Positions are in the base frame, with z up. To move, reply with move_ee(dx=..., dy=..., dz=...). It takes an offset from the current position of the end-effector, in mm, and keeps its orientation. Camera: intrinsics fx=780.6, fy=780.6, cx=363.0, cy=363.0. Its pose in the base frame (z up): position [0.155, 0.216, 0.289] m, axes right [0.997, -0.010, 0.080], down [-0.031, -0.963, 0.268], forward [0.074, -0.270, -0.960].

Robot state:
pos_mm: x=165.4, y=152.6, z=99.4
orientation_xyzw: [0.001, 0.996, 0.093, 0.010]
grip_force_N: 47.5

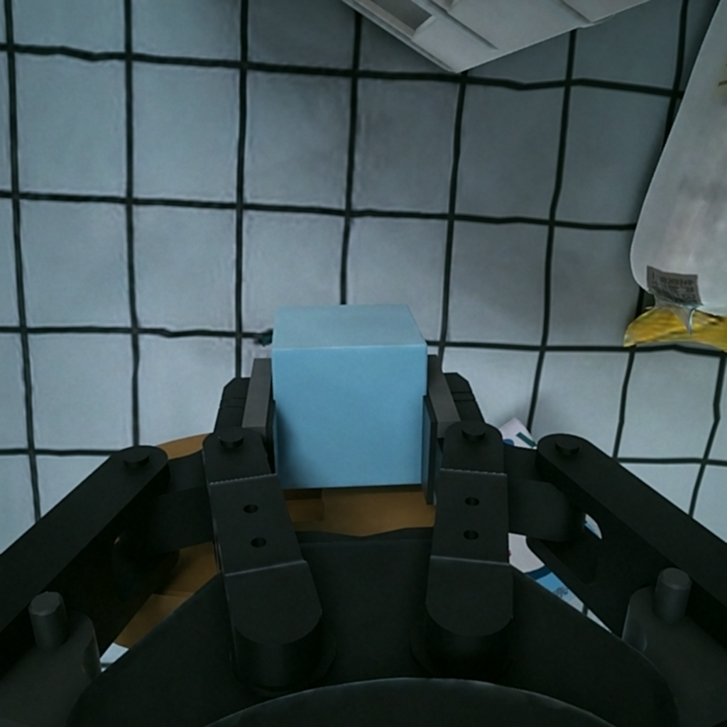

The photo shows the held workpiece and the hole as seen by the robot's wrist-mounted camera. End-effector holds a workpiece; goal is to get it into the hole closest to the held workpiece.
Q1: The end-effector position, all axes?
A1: x=165.4, y=152.6, z=99.4
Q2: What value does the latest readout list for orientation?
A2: [0.001, 0.996, 0.093, 0.010]
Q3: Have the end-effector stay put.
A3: move_ee(dx=0.0, dy=0.0, dz=0.0)
